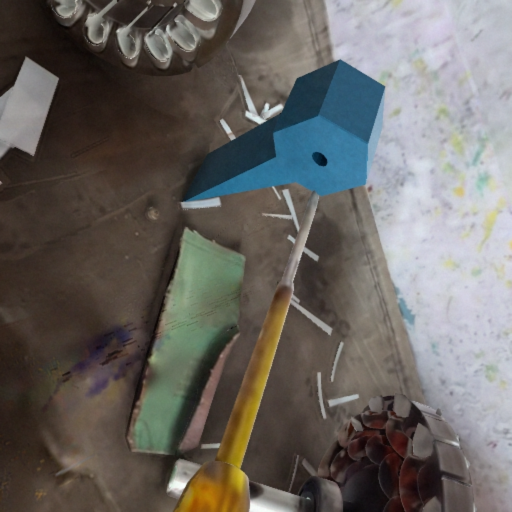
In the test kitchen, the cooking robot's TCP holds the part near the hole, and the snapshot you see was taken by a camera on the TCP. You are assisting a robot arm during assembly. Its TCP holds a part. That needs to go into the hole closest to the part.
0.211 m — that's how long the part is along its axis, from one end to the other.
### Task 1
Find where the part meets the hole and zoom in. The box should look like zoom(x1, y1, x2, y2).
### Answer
zoom(280, 140, 400, 260)
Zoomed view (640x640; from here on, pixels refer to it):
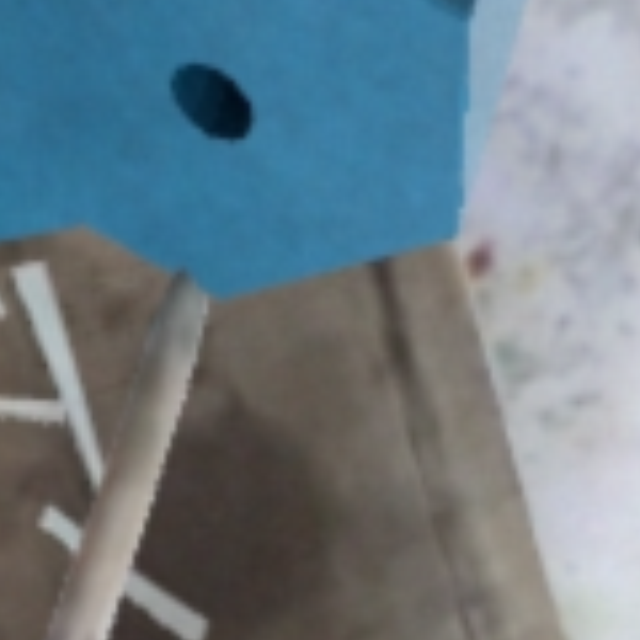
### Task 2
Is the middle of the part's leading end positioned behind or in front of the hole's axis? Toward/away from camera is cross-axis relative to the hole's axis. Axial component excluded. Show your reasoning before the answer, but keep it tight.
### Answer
Leading end at (193, 284), hole at (212, 102)
Gap along the axis ≈ 14.0 mm
Pushed straight in, it lands at (241, 149)
Its miss has a component of 34.8 px away from the viewer
Scale that way ≈ 9.87 px/mm
Offset = 34.8 / 9.87 = 3.5 mm
Final answer: Behind
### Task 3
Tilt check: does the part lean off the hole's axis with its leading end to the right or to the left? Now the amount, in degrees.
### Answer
1 degree left
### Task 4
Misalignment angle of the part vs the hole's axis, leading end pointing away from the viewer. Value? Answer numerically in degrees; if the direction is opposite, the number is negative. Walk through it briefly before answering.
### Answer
Leading end at (193, 284)
30 mm back along its center line: (100, 568)
If it were straight, that would be at (77, 612)
The difference has a component of 43.9 px toward the viewer
At about 9.05 px/mm, that's 43.9 / 9.05 = 4.9 mm
Its tail end leans asin(4.9 / 30) = 9° that way, so its leading end points away from the viewer
Final answer: +9
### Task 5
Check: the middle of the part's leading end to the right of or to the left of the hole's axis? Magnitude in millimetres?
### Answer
3.1 mm right
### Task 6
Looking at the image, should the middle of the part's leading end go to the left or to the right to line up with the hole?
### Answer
Left
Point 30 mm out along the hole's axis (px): (101, 406)
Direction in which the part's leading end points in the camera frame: [0.27, -0.68, 0.68]
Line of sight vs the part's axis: 39 degrees
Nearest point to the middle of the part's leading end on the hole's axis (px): (162, 237)
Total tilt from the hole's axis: 9 degrees
